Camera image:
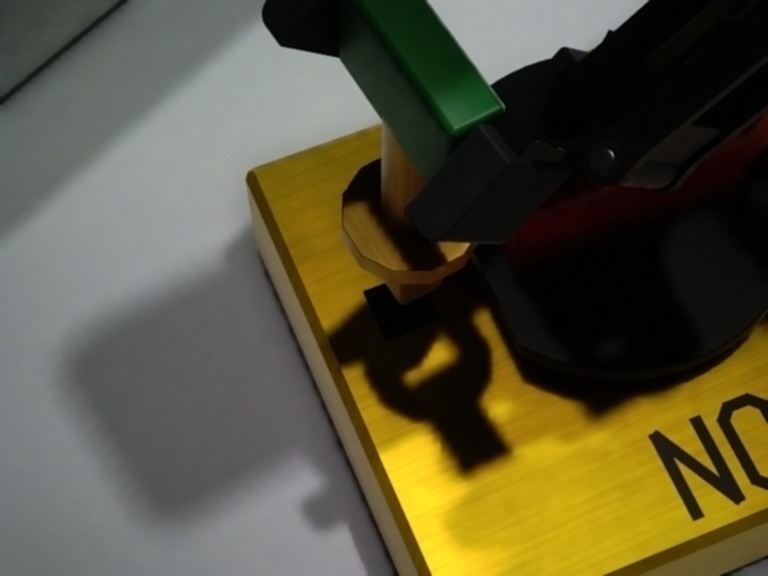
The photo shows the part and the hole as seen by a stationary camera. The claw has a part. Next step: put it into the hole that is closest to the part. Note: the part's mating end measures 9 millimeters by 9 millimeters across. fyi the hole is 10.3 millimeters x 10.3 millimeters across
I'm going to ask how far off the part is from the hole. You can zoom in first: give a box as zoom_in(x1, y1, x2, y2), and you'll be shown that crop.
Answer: zoom_in(300, 190, 520, 410)
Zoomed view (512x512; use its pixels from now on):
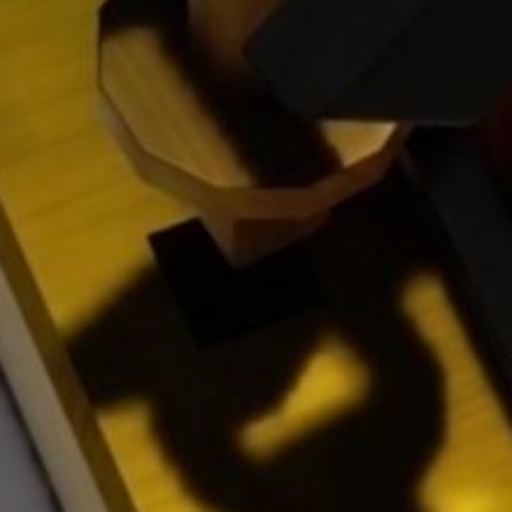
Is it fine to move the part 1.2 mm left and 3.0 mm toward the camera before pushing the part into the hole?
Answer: Not yet. That move goes the wrong way. Twist the part 8 deg clockwise, as seen from its top. Move the part 1.2 mm left and 3.0 mm away from the camera. Then push it straight in.
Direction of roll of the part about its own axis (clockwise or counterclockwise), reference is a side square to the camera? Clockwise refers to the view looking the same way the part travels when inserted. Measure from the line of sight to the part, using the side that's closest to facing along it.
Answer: Counterclockwise
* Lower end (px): [252, 217]
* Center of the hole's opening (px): [237, 269]
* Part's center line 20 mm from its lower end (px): [258, 93]
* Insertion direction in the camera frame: [0.01, 0.46, 0.89]
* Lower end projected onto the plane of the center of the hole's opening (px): [251, 300]
